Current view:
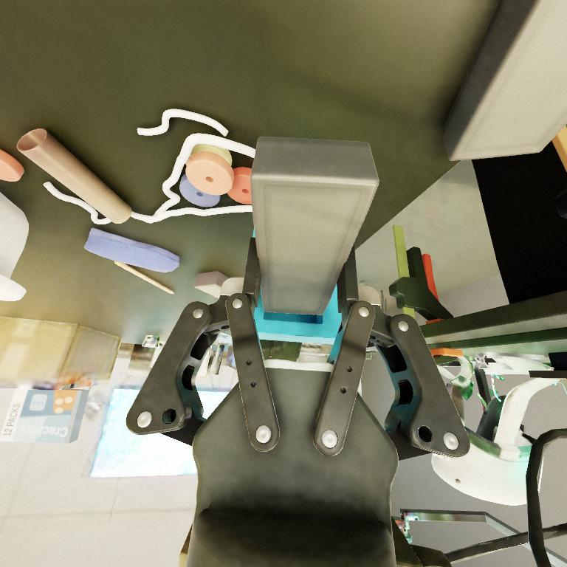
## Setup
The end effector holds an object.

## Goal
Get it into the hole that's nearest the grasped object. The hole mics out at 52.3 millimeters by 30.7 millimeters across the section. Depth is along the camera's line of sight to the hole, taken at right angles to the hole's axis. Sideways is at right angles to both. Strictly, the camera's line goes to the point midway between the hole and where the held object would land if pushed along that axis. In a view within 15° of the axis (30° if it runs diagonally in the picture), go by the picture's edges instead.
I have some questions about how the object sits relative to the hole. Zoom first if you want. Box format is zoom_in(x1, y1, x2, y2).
zoom_in(170, 160, 440, 430)
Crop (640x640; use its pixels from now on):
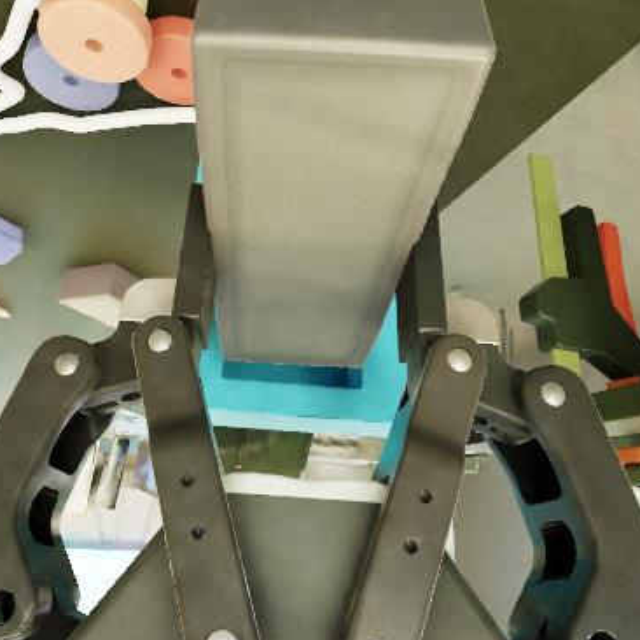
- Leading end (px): (293, 329)
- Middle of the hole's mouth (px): (294, 343)
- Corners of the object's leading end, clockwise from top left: (228, 291), (360, 298), (363, 370), (221, 362)
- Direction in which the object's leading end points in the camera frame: [-0.03, 0.52, 0.85]
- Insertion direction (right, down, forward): [-0.09, 0.35, 0.93]
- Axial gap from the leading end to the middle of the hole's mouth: 6.6 mm
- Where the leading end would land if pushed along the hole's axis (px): (291, 334)
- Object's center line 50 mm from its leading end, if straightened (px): (317, 277)

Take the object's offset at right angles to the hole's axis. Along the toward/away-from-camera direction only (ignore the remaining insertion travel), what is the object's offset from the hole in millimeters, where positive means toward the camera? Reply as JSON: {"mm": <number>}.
{"mm": -2.7}

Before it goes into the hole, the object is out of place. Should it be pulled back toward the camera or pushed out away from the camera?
Pulled back

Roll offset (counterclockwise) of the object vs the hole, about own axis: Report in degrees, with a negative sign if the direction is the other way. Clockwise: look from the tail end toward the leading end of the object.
0

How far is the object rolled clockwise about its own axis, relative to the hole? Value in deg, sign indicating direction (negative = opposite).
0

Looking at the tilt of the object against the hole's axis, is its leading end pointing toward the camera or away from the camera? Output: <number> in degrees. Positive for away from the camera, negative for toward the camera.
-8

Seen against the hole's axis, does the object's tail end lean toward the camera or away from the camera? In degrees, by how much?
Away, 8 deg

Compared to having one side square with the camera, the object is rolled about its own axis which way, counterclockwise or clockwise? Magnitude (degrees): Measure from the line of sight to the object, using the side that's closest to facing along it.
Counterclockwise, 6 deg

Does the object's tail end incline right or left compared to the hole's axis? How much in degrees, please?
Left, 8 deg

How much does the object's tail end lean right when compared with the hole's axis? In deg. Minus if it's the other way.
-8
